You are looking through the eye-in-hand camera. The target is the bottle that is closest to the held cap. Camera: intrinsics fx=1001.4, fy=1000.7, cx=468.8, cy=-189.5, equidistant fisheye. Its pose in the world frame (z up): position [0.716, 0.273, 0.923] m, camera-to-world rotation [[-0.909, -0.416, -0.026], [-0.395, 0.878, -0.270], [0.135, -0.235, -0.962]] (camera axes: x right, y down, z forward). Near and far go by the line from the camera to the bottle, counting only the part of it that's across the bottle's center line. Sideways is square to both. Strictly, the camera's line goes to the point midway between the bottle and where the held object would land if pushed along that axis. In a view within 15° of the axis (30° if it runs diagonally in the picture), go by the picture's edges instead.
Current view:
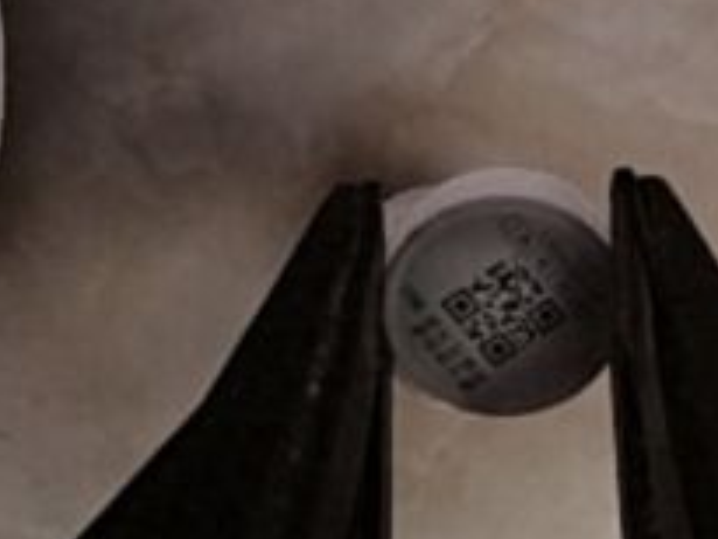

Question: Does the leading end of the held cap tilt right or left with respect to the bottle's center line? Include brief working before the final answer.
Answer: Leading end at [505, 277]
10 mm back along its center line: [504, 306]
If it were straight, that would be at [521, 298]
The difference has a component of 19.5 px left
At about 9.69 px/mm, that's 19.5 / 9.69 = 2.0 mm
Its back end leans asin(2.0 / 10) = 12° that way, so its leading end points right
So: right
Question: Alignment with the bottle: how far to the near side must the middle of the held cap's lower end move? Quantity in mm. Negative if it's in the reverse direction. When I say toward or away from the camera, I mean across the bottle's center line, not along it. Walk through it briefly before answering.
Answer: Leading end at [505, 277], bottle at [471, 336]
Gap along the axis ≈ 19.5 mm
Pushed straight on, it lands at [479, 245]
Its miss has a component of 74.5 px to the near side
Scale that way ≈ 7.13 px/mm
Offset = 74.5 / 7.13 = 10.4 mm
So: -10.4
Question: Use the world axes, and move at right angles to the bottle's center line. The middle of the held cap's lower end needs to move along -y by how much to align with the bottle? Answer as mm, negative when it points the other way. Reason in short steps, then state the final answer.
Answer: Move right ≈ -7.4 mm, along [-0.60, -0.80, 0.00]
Move to the far side ≈ 10.4 mm, along [-0.80, 0.60, 0.00]
y: -7.4 × -0.8 + 10.4 × 0.6 = 12.2 mm
So: -12.2
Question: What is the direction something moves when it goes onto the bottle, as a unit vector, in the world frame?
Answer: [0.00, 0.00, -1.00]
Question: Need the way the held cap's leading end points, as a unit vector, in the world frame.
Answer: [-0.13, -0.15, -0.98]
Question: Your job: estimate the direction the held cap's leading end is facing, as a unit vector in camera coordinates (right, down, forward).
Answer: [0.05, 0.15, 0.99]
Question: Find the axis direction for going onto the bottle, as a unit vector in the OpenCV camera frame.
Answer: [-0.14, 0.24, 0.96]
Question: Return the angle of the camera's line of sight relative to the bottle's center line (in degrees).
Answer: 18 degrees
